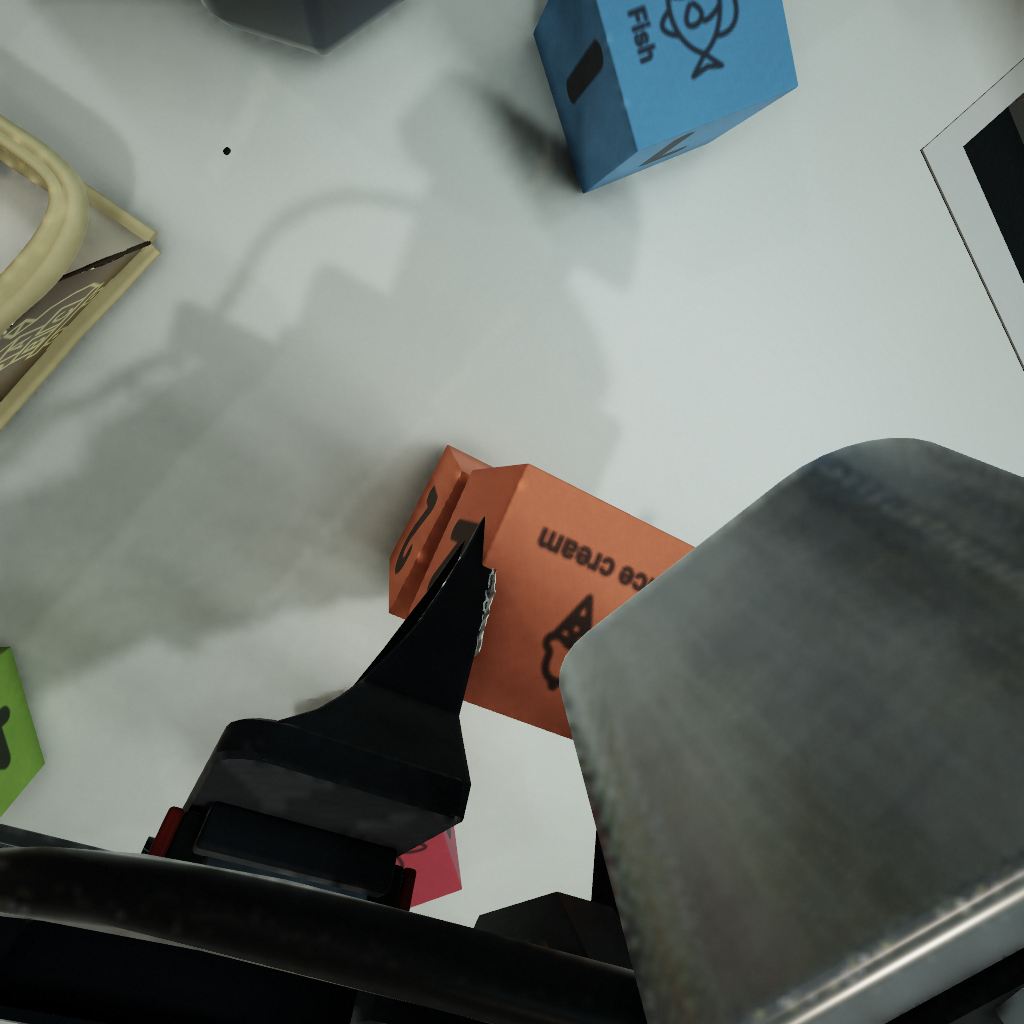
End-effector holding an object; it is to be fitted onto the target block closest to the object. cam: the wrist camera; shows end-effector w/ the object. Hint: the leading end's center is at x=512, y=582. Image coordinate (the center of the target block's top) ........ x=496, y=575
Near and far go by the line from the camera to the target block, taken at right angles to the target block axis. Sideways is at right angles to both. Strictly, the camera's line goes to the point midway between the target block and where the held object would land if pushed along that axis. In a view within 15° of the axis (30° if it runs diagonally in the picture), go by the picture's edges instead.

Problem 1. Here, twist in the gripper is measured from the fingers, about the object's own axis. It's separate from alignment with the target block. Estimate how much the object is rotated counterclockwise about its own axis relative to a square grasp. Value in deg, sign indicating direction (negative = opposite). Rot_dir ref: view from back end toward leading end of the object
0
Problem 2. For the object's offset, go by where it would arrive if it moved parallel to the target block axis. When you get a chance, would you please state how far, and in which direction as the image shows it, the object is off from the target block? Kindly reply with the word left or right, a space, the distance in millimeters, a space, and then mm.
right 3.6 mm
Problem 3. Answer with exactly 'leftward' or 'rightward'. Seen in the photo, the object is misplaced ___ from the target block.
rightward
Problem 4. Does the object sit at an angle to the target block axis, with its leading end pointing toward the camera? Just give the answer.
no
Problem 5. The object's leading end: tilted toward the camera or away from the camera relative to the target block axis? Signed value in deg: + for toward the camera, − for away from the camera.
-9
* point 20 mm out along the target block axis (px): x=508, y=601
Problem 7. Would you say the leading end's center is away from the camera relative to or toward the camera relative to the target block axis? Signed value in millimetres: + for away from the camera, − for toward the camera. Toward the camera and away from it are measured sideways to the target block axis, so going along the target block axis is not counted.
-0.9
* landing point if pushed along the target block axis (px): x=505, y=567
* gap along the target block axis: 12.0 mm
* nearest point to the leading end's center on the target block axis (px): x=503, y=590
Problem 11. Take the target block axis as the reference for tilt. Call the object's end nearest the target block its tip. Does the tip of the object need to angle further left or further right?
Further right
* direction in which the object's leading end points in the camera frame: [-0.29, -0.04, 0.96]
